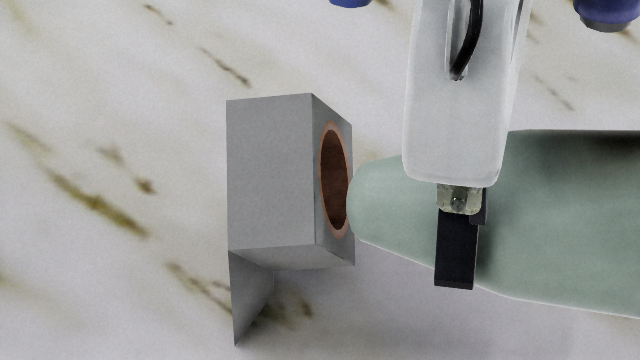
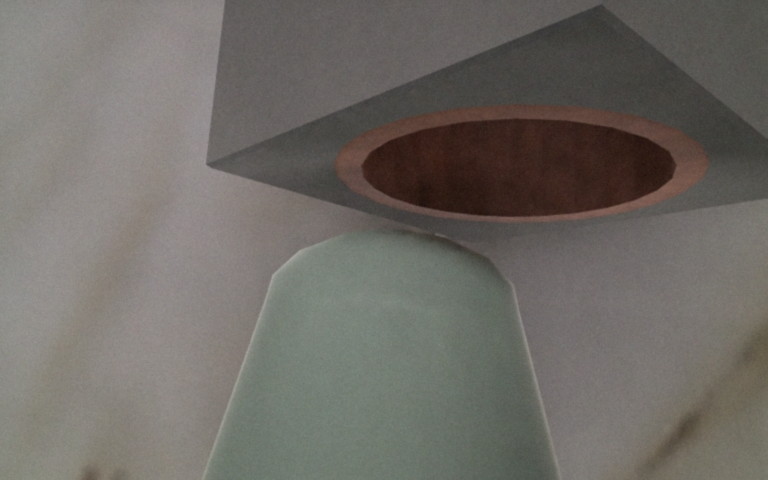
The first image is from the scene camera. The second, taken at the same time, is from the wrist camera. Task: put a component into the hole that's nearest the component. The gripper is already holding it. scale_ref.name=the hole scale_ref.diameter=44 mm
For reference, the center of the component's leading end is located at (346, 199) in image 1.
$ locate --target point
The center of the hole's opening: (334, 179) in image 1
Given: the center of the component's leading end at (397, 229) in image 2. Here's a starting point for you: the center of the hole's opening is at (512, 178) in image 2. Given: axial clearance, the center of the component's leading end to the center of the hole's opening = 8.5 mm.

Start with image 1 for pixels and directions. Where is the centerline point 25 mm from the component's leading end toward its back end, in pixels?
(404, 204)
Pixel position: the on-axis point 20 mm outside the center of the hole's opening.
(379, 176)
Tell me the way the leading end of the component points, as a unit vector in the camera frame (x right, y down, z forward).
[-0.98, -0.08, 0.18]
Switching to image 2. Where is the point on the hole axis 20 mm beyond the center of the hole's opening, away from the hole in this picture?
(510, 314)
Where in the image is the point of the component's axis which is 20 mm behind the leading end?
(389, 368)
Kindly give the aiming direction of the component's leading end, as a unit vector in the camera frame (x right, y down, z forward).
[0.06, -1.00, 0.04]
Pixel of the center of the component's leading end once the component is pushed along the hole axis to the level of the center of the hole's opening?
(399, 173)
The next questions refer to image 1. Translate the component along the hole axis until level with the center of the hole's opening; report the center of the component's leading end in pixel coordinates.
(327, 201)
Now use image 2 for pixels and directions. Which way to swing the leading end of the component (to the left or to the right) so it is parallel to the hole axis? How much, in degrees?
1° left
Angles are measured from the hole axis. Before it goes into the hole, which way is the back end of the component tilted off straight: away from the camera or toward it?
The back end is tilted 10° away from the camera.
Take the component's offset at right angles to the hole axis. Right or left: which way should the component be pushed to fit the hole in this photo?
It should be pushed to the right.
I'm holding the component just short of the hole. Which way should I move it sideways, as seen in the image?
Right.
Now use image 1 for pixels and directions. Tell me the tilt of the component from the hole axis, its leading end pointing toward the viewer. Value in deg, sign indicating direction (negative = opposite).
+5
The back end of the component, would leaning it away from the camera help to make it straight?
No
